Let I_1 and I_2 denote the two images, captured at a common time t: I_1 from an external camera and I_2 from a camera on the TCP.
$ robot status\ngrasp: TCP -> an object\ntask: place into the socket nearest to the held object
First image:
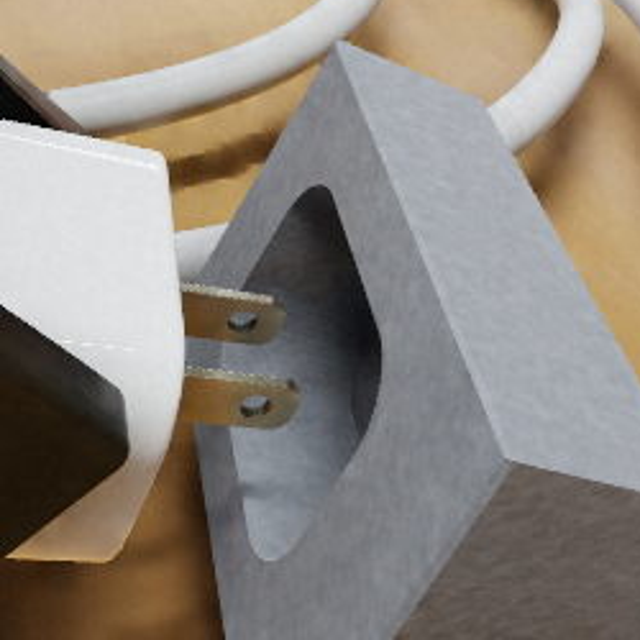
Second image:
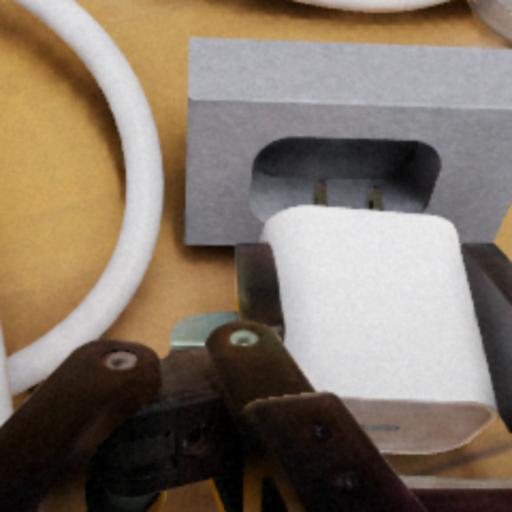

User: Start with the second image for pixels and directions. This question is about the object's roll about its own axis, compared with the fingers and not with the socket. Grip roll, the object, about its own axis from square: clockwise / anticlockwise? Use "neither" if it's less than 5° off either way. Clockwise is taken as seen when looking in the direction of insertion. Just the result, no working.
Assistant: Clockwise
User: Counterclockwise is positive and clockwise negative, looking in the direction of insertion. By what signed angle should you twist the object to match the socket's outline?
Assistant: +6°
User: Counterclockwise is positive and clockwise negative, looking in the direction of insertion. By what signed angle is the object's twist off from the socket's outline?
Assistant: -6°
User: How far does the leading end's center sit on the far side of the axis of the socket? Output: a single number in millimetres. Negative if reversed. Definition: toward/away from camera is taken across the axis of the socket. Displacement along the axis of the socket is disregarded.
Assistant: 1
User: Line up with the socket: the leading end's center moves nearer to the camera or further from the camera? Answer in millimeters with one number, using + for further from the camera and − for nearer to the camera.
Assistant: -1
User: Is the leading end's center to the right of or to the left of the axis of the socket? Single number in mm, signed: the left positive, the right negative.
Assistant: 0
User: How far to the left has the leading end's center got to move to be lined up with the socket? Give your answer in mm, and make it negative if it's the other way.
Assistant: 0
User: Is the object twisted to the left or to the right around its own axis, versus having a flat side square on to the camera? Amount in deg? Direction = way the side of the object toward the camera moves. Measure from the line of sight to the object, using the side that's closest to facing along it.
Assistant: Right, 21°
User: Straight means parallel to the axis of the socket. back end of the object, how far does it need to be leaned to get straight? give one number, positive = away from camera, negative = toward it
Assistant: -8°
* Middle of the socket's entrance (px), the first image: (292,358)
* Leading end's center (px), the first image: (287,363)
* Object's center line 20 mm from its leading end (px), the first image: (95,338)
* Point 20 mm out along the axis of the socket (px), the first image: (111,310)
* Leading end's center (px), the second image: (345,188)
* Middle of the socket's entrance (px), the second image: (343,185)
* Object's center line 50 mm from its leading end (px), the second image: (372,390)
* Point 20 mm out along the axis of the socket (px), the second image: (354,250)
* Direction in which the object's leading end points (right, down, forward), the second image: [-0.02, -0.83, 0.55]
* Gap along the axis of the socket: 0 mm
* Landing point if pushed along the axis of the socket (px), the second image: (344,187)
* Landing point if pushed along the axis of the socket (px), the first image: (291,364)
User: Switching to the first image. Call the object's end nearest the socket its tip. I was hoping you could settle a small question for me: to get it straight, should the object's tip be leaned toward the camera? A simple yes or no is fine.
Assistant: No
